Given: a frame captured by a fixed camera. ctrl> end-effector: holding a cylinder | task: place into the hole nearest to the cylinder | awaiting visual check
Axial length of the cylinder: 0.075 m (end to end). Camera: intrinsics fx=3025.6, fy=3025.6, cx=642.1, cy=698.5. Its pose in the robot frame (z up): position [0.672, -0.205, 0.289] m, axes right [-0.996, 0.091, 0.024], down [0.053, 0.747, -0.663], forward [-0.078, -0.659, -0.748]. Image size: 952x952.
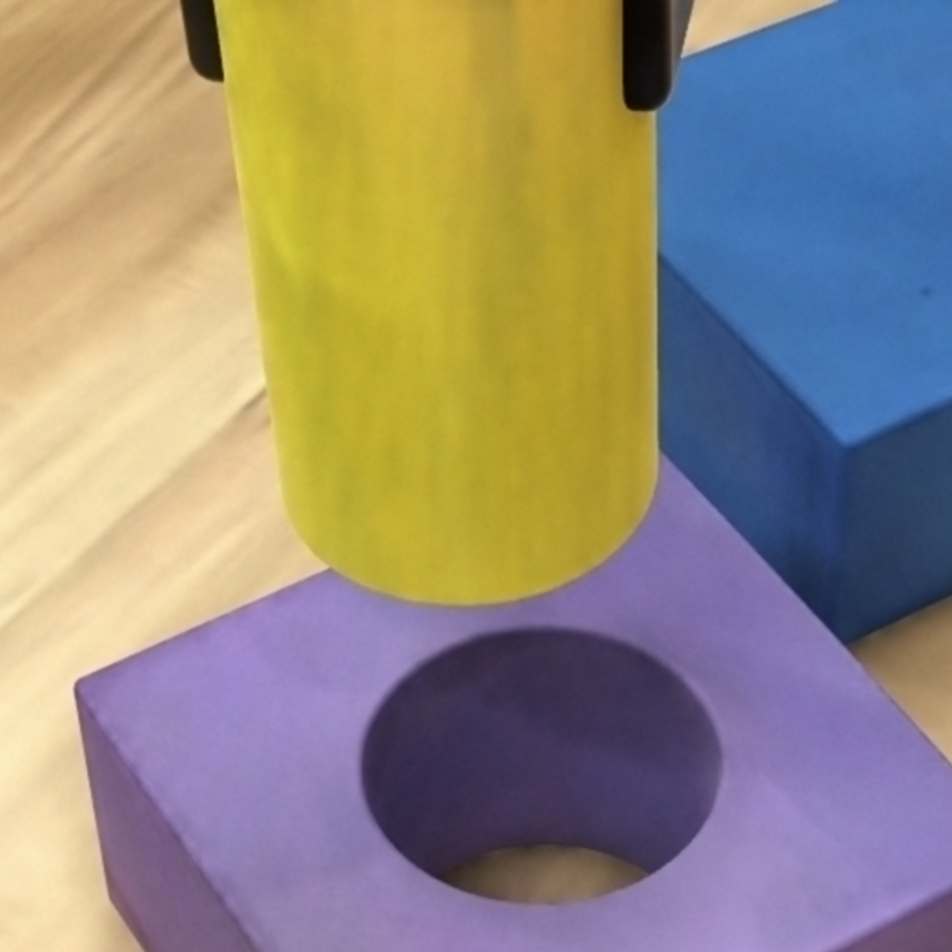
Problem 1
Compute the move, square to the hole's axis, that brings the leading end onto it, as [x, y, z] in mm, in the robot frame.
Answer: [-6.7, 9.1, 0.0]
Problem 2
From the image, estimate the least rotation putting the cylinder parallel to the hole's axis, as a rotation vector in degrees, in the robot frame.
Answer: [0, -2, 0]
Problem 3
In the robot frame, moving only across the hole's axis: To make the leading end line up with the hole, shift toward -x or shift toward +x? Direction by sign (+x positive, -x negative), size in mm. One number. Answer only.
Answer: -6.7
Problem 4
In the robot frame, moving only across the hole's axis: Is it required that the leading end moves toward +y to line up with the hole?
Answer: Yes
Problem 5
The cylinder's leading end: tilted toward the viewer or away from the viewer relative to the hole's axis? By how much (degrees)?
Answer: Away, 0.3°
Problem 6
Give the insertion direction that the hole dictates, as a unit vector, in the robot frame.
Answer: [0.00, 0.00, -1.00]
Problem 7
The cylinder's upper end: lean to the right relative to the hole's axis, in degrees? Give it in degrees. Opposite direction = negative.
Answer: -1.8
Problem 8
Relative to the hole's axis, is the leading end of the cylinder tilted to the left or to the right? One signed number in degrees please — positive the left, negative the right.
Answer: -1.8
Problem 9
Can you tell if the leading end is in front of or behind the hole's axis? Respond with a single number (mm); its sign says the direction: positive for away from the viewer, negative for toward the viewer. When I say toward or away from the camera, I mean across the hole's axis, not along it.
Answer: 8.7
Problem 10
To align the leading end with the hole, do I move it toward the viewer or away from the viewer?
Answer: Toward
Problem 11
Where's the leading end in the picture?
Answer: [469, 472]
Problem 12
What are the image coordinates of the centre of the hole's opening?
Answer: [541, 760]
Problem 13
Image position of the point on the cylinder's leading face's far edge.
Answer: [469, 345]
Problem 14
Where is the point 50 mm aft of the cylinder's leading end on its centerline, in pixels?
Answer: [441, 71]
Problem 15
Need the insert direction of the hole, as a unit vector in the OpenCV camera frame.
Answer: [-0.02, 0.66, 0.75]
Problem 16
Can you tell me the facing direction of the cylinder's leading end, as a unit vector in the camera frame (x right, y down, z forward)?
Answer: [0.01, 0.66, 0.75]
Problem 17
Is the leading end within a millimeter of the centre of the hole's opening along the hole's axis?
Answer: No
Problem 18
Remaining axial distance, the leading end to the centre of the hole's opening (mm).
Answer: 35.0 mm
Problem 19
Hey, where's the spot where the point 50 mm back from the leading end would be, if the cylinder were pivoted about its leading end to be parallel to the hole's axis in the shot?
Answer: [458, 69]
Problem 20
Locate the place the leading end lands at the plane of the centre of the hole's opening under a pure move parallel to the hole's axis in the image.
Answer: [475, 700]
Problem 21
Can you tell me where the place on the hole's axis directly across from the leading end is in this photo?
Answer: [541, 532]
